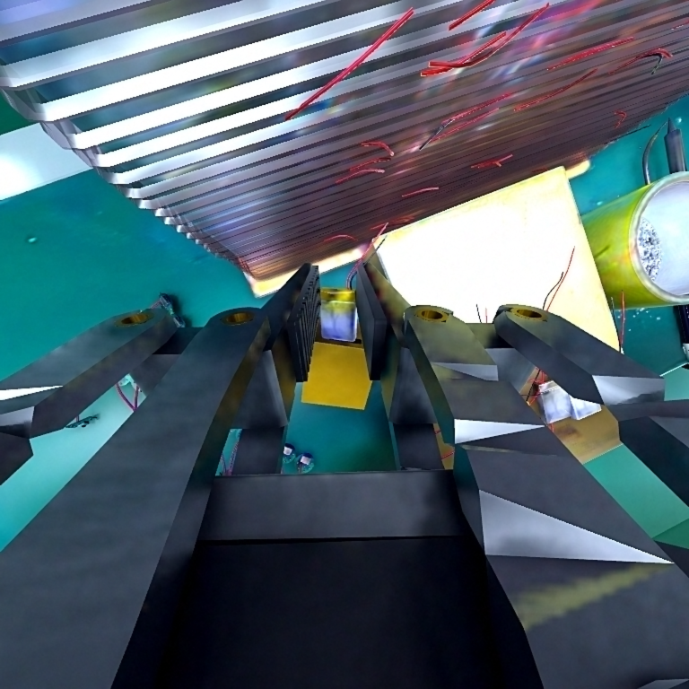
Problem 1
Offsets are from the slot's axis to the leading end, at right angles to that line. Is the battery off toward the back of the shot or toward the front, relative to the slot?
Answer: Toward the front
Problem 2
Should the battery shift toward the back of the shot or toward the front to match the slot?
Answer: Toward the back
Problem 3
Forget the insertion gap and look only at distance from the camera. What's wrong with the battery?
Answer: Too close to the camera.
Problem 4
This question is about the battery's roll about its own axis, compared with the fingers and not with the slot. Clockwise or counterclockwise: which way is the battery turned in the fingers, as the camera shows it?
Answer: clockwise
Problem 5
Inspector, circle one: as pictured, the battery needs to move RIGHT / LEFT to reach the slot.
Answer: Right
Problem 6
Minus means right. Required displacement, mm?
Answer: -3.2 mm
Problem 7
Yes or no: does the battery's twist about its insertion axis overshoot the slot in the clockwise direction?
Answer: Yes
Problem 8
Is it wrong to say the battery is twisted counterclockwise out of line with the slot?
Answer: Yes
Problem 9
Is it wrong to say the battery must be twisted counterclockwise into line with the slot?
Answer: No
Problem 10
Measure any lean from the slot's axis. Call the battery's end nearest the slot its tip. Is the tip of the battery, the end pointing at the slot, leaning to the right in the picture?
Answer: Yes
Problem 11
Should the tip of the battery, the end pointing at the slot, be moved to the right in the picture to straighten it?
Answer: No
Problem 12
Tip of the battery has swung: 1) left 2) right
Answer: 2
